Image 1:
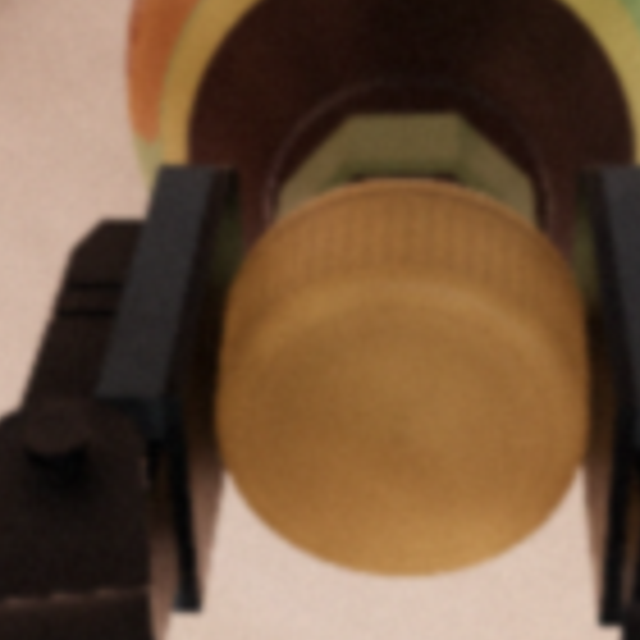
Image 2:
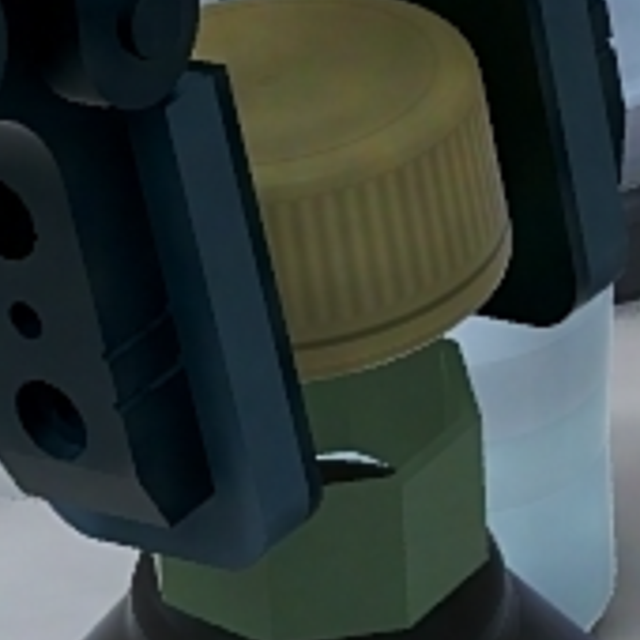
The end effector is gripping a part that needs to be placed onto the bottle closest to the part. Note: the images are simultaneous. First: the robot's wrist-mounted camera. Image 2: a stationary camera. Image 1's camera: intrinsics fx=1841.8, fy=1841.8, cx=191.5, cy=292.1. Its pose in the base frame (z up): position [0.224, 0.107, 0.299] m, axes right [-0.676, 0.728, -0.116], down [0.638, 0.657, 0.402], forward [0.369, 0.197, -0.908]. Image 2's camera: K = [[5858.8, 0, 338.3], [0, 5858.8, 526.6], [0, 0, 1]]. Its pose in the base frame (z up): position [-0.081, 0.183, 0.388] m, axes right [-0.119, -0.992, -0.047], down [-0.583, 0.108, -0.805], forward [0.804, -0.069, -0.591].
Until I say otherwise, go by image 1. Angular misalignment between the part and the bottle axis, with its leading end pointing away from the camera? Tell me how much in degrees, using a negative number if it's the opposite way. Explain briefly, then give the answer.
If it were straight, the part would be seen about 25° from end-on
It's seen about 31° from end-on
Its back end leans 31 - 25 = 6° further from the camera, so its leading end points nearer to the camera
Answer: -6

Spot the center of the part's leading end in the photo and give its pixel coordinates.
[403, 333]

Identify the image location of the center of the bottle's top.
[404, 281]

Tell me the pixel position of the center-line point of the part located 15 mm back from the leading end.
[400, 427]

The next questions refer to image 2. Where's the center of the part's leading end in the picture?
[297, 278]

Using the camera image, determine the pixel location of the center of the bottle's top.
[308, 400]

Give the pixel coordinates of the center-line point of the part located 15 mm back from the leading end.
[269, 98]

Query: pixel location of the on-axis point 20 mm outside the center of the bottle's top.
[294, 173]

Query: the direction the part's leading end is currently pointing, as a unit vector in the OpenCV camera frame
[0.13, 0.84, 0.53]

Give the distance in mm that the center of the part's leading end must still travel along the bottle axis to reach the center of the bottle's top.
10.7 mm

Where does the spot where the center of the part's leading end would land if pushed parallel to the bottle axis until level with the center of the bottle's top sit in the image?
[304, 399]

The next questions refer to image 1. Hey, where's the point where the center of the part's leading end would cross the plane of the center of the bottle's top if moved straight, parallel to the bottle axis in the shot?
[404, 285]
